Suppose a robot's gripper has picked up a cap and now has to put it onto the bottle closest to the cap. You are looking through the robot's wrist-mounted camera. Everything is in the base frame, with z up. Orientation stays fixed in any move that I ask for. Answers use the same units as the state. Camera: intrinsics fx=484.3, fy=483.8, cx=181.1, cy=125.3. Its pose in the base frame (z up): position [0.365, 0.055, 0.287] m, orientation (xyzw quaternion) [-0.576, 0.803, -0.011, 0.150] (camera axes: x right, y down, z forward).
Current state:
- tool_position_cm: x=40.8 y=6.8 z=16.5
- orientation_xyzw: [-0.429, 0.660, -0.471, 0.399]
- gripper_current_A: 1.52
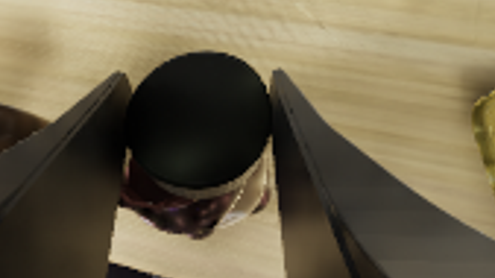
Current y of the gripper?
6.8
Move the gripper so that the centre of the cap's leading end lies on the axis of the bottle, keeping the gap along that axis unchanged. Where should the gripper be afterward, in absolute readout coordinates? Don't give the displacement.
x=40.9 y=8.6 z=16.5
